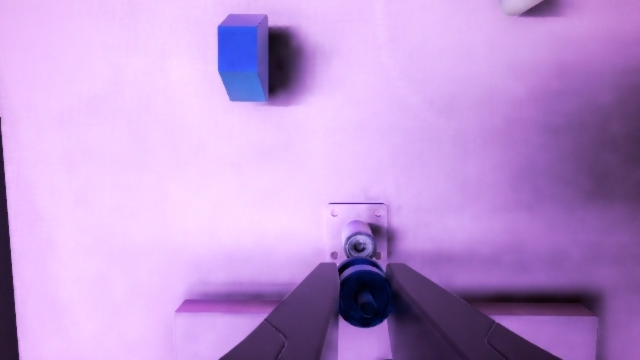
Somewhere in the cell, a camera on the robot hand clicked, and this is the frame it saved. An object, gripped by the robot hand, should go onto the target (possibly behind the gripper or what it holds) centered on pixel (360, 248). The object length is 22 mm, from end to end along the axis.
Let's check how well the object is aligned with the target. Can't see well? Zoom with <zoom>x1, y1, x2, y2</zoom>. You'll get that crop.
<zoom>290, 180, 440, 330</zoom>
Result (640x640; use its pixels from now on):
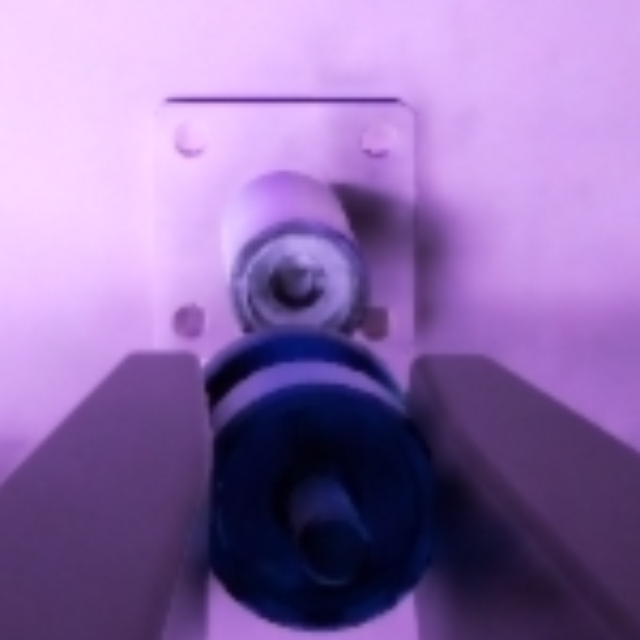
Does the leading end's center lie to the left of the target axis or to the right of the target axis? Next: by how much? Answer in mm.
Left, 2.2 mm
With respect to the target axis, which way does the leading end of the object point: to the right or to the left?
Left
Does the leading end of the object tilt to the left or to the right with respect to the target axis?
Left
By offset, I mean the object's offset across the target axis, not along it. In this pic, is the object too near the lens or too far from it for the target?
Too far
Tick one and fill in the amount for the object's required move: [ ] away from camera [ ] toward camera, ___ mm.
Toward camera, 7.9 mm
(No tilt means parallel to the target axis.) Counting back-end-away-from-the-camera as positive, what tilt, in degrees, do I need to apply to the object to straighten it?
6 degrees
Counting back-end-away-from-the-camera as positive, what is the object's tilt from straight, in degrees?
-6 degrees
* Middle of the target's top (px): (300, 291)
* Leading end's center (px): (294, 440)
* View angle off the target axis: 16 deg
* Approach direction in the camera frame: [0.02, -0.12, 0.99]
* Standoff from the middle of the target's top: 2.5 mm
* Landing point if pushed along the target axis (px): (291, 425)
